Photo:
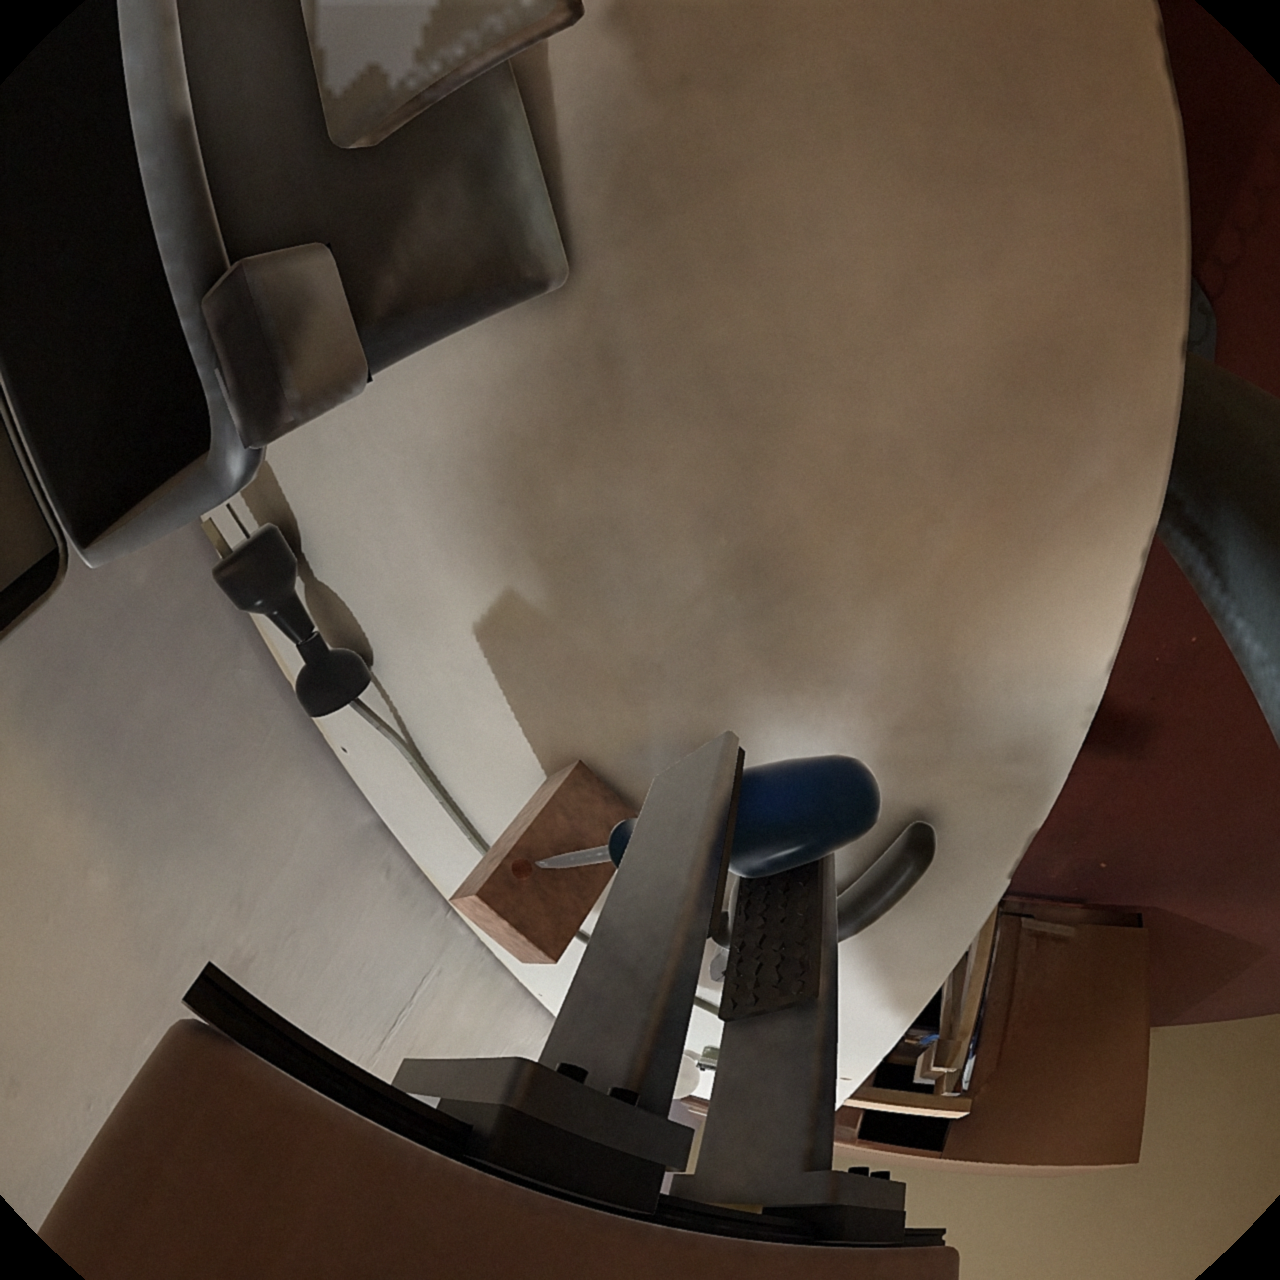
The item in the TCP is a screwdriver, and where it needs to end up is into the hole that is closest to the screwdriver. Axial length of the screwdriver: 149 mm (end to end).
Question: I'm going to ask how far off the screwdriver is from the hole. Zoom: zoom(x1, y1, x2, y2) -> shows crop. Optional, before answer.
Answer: zoom(490, 830, 590, 930)
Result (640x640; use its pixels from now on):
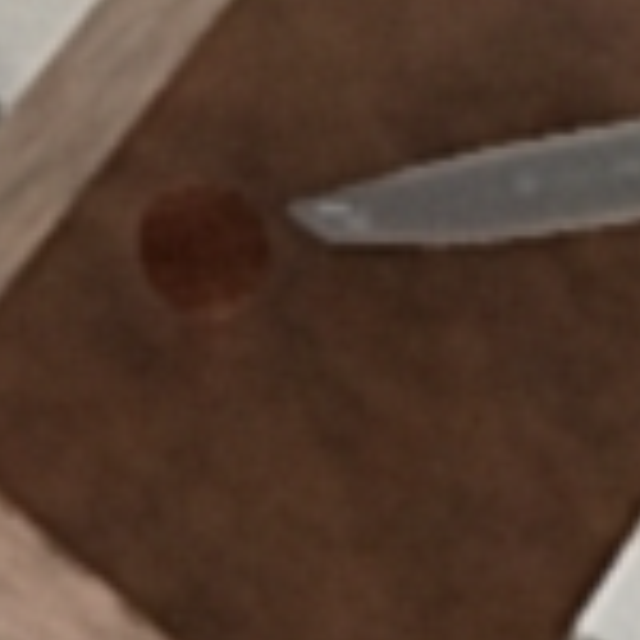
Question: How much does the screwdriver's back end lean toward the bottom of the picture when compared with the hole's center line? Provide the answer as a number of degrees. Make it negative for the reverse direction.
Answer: 3
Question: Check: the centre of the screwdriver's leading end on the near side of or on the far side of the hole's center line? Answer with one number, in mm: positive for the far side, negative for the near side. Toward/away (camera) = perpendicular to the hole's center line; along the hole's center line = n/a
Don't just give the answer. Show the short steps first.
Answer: Leading end at [312, 224], hole at [204, 247]
Gap along the axis ≈ 1.1 mm
Pushed straight in, it lands at [304, 226]
Its miss has a component of 102.1 px to the far side
Scale that way ≈ 14.38 px/mm
Offset = 102.1 / 14.38 = 7.1 mm
Answer: 7.1
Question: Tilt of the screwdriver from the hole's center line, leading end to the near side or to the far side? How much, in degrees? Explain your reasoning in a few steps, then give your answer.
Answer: If it were straight, the screwdriver would be seen about 29° from end-on
It's seen about 26° from end-on
Its back end leans 29 - 26 = 3° to the near side, so its leading end points to the far side
Answer: Far side, 3 degrees
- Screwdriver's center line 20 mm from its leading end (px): [463, 199]
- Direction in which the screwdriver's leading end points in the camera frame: [-0.57, 0.39, 0.72]
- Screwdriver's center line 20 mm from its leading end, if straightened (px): [473, 177]
